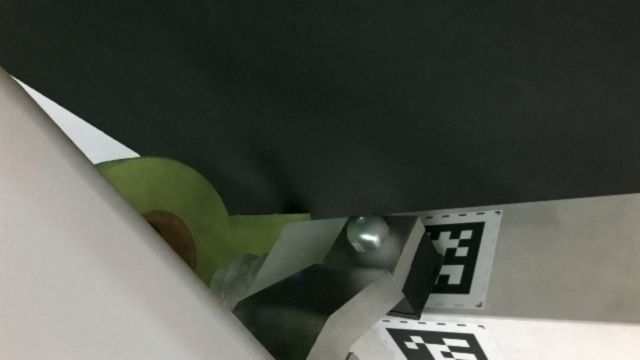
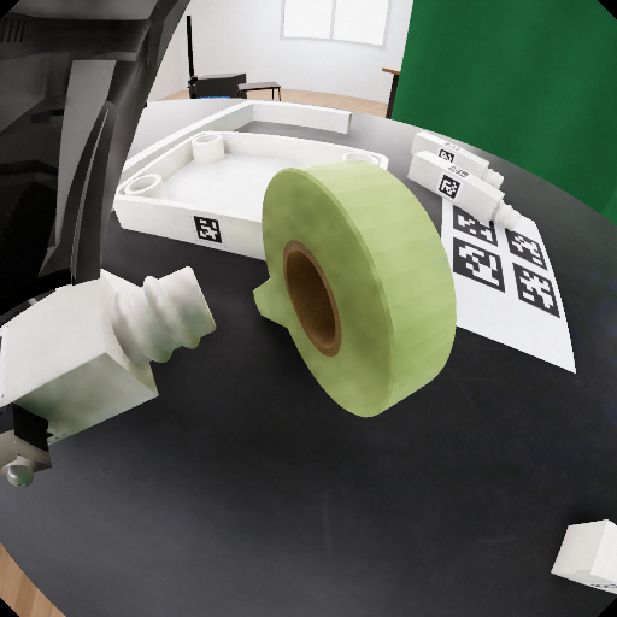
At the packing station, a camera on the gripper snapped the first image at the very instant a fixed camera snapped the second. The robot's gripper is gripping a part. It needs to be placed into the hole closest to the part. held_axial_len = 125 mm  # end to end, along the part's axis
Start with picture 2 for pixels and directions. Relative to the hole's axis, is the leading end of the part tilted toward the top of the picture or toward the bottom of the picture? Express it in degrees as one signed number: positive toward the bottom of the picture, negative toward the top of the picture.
-4
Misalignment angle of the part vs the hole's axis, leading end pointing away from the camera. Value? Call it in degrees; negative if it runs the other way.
-1
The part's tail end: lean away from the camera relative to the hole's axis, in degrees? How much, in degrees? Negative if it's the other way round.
1
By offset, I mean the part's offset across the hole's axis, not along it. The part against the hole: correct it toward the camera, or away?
toward the camera
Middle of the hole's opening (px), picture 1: [157, 260]
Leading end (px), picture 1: [231, 291]
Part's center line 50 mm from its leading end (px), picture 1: [360, 295]
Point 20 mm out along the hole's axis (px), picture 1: [193, 263]
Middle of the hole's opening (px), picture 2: [308, 300]
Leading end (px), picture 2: [203, 297]
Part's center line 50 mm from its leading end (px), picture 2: [65, 365]
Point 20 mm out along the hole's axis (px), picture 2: [240, 325]
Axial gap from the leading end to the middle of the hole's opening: 26.8 mm
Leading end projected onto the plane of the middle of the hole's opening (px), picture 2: [287, 268]
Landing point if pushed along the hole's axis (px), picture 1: [181, 284]
